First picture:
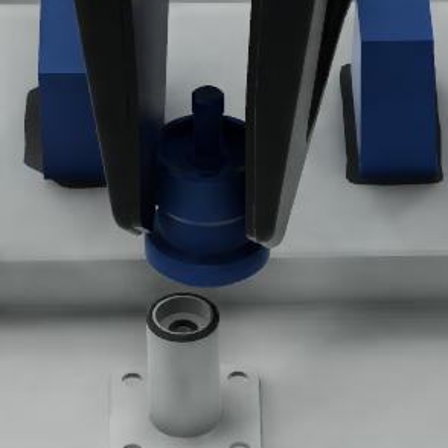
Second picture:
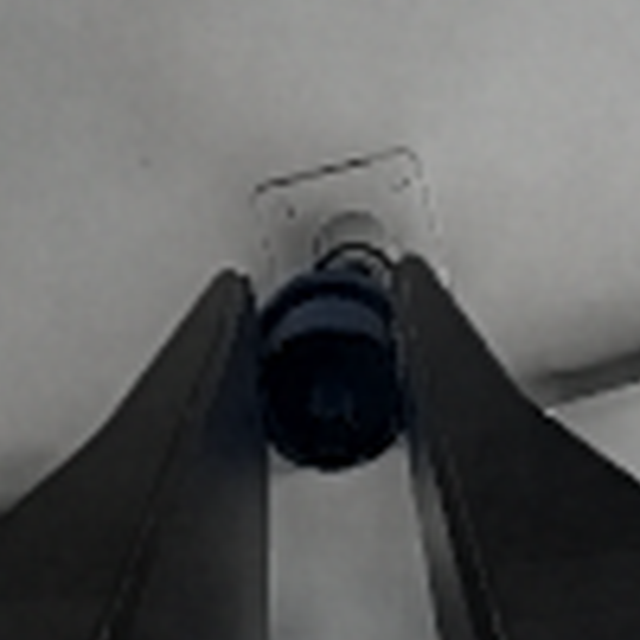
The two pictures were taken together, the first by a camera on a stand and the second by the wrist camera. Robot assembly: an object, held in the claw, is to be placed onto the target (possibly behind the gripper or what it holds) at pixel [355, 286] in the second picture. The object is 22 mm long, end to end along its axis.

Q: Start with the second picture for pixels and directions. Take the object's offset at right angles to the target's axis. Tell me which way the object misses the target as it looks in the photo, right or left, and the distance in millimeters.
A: Left, 2.2 millimeters

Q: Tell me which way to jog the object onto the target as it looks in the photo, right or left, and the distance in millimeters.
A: Right, 2.2 millimeters

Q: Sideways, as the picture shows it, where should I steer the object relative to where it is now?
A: Further right

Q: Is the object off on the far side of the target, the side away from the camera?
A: Yes

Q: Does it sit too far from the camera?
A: Yes.

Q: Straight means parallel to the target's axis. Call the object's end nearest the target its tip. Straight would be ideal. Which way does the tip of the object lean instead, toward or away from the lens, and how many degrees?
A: Toward the lens, 4°

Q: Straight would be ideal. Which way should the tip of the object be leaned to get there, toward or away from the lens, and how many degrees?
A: Away from the lens, 4°

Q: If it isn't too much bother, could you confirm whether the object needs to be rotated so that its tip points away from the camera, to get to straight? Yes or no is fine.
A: Yes
